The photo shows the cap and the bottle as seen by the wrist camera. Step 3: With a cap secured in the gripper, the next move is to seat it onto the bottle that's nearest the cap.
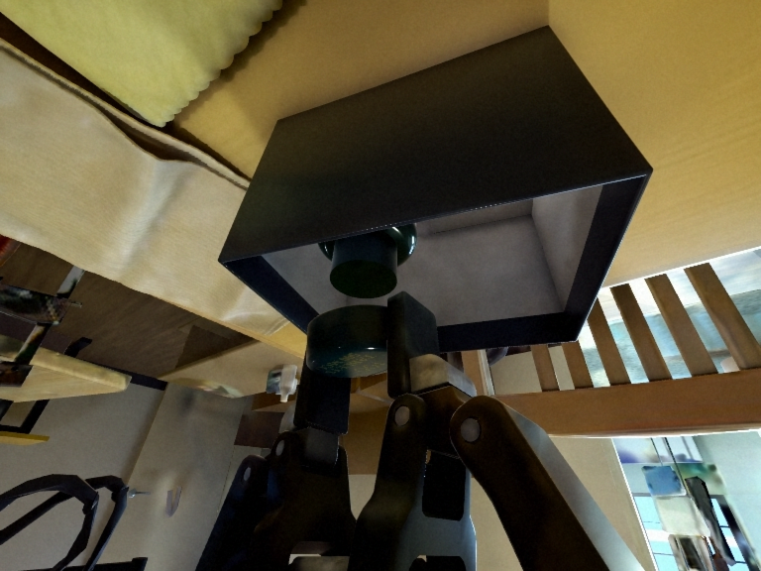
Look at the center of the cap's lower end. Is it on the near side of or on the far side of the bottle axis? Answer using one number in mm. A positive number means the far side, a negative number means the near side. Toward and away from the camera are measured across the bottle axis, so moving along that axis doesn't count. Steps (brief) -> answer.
Leading end at (358, 326), bottle at (363, 281)
Gap along the axis ≈ 25.4 mm
Pushed straight on, it lands at (362, 274)
Its miss has a component of 6.8 px to the near side
Scale that way ≈ 1.29 px/mm
Offset = 6.8 / 1.29 = 5.3 mm
Answer: -5.3
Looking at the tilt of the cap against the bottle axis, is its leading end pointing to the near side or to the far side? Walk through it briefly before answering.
If it were straight, the cap would be seen about 64° from end-on
It's seen about 68° from end-on
Its tail end leans 68 - 64 = 4° to the far side, so its leading end points to the near side
Answer: near side
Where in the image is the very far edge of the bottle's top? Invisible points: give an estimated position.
(361, 298)
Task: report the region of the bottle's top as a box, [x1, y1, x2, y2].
[329, 259, 397, 298]
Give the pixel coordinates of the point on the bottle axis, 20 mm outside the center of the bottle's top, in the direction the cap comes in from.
(360, 320)
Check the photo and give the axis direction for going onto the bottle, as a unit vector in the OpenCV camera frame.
[0.04, -0.83, 0.56]
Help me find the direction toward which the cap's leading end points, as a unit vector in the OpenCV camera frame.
[-0.11, -0.86, 0.49]
